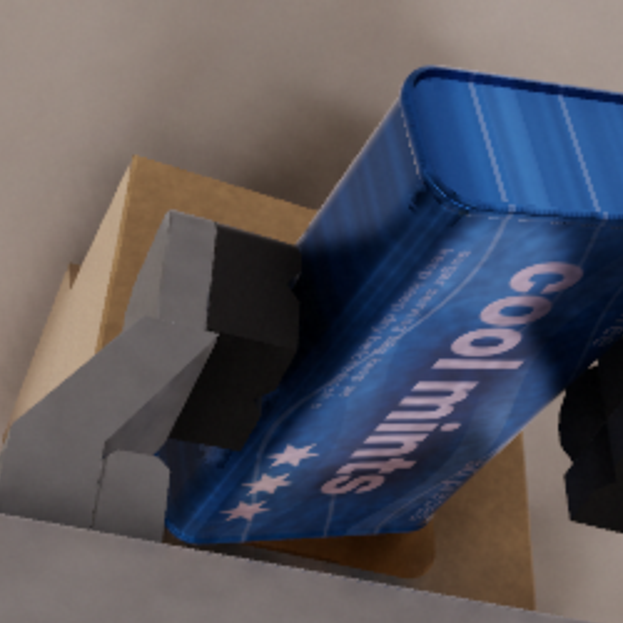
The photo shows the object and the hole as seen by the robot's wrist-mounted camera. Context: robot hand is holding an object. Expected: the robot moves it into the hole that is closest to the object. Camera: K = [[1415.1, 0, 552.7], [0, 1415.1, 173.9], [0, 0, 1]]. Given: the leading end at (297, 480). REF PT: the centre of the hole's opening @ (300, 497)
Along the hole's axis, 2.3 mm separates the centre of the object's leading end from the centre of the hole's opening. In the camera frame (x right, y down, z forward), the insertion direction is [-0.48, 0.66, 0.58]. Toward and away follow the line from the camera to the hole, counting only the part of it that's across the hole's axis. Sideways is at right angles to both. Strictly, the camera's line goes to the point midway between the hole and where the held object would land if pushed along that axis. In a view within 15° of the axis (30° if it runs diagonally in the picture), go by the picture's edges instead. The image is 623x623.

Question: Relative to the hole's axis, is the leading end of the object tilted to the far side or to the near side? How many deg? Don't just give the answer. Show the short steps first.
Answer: If it were straight, the object would be seen about 39° from end-on
It's seen about 33° from end-on
Its back end leans 39 - 33 = 6° to the near side, so its leading end points to the far side
Answer: far side, 6 degrees

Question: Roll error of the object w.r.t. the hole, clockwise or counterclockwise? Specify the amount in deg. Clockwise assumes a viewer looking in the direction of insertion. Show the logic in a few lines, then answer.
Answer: Across its leading end, its midline runs from (287, 423) to (308, 540)
Matched to the hole, that would run from (303, 425) to (291, 538)
So it's rolled about 16° counterclockwise
Answer: counterclockwise, 16 degrees

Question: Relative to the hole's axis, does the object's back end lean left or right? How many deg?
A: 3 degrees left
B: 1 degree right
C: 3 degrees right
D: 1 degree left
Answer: C

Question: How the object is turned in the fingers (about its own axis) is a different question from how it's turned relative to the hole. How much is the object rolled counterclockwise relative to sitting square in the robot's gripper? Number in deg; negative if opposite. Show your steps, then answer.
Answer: Across its leading end, its midline runs from (287, 423) to (308, 540)
Square in the fingers, that would run from (302, 425) to (292, 539)
So it's rolled about 15° counterclockwise
Answer: 15
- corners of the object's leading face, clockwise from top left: (146, 425), (413, 422), (438, 532), (161, 548)
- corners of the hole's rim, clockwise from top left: (163, 409), (433, 474), (435, 584), (146, 524)
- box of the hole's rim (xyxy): [146, 409, 435, 584]
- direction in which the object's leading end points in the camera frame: [-0.50, 0.57, 0.65]
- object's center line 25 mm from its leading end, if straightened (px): (371, 375)
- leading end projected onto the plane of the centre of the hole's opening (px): (291, 489)
